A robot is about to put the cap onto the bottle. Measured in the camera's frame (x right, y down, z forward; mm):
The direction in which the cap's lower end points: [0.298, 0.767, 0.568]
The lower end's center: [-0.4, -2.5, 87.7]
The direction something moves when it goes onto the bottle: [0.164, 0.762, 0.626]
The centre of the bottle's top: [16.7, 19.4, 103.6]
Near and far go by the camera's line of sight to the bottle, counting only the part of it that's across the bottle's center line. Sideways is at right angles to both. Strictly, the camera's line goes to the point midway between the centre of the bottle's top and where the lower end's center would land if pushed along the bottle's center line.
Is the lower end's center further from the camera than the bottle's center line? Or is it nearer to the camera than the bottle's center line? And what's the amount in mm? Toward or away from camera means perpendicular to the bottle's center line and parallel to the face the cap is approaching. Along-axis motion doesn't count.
2 mm further
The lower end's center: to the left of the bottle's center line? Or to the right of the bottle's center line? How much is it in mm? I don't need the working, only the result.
12 mm left
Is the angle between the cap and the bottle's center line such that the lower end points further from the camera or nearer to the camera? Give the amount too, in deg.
3° nearer
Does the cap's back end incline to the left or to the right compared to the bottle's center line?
Left
